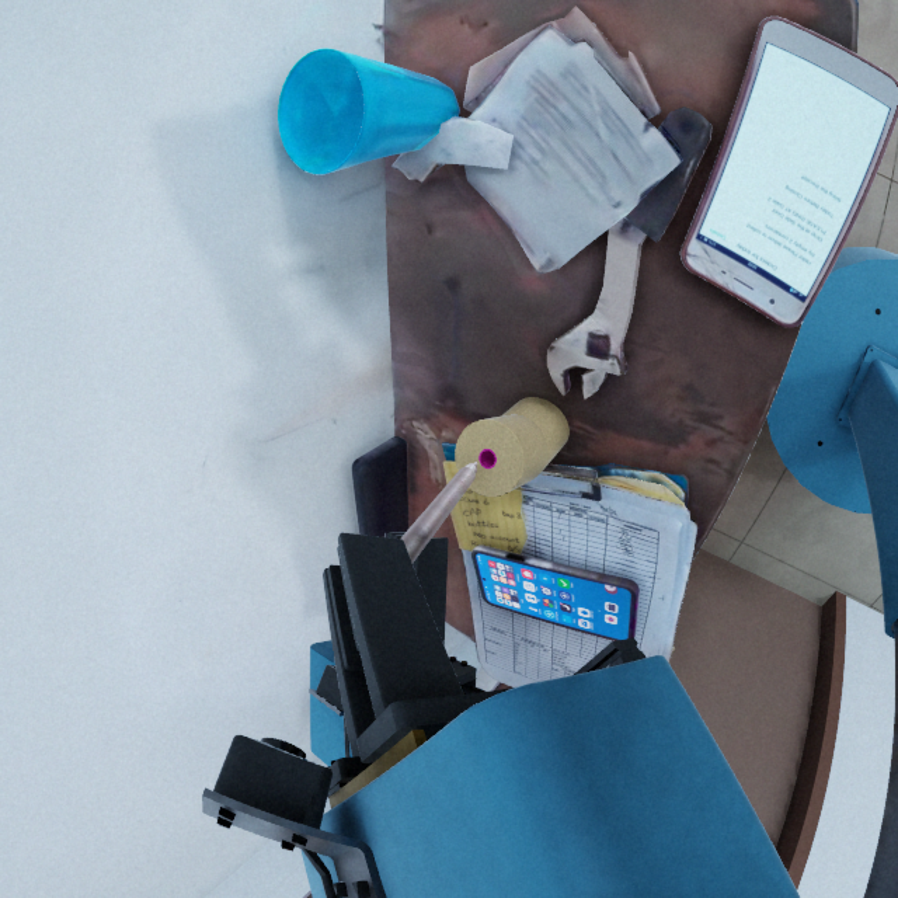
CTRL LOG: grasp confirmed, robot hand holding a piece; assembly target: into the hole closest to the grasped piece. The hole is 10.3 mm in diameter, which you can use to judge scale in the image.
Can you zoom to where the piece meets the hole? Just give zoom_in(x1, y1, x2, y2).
zoom_in(400, 420, 550, 570)
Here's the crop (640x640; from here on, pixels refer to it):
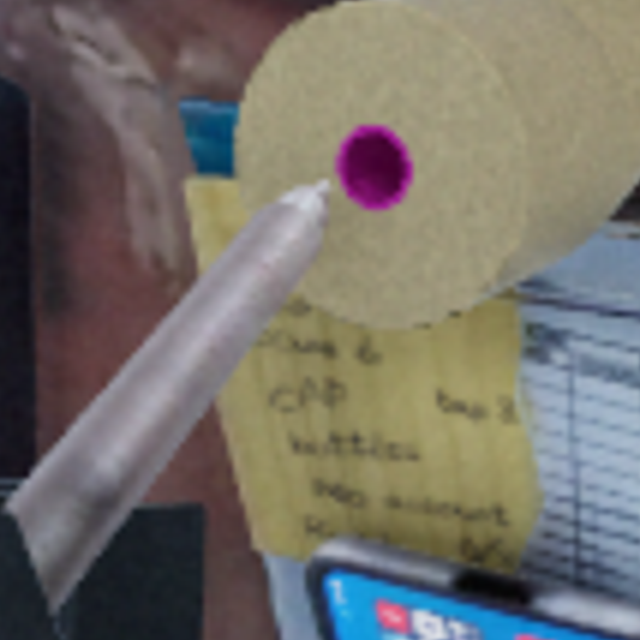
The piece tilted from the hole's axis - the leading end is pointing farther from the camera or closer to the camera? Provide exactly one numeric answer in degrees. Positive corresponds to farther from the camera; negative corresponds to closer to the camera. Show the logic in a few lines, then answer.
Leading end at [326, 184]
50 mm back along its center line: [213, 326]
If it were straight, that would be at [112, 256]
The difference has a component of 61.9 px closer to the camera
At about 6.8 px/mm, that's 61.9 / 6.8 = 9.1 mm
Its rear end leans asin(9.1 / 50) = 10° that way, so its leading end points farther from the camera
Final answer: 10
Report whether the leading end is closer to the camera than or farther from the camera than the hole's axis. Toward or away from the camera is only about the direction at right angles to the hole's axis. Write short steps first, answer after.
Leading end at [326, 184], hole at [374, 167]
Gap along the axis ≈ 16.7 mm
Pushed straight in, it lands at [384, 164]
Its miss has a component of 10.6 px closer to the camera
Scale that way ≈ 5.9 px/mm
Offset = 10.6 / 5.9 = 1.8 mm
Final answer: Closer
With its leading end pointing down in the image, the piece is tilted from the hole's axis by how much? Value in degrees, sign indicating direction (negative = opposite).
-13
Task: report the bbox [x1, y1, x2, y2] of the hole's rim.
[343, 132, 405, 202]
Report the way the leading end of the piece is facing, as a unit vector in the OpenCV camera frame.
[0.32, -0.30, 0.90]
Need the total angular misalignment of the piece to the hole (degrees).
17
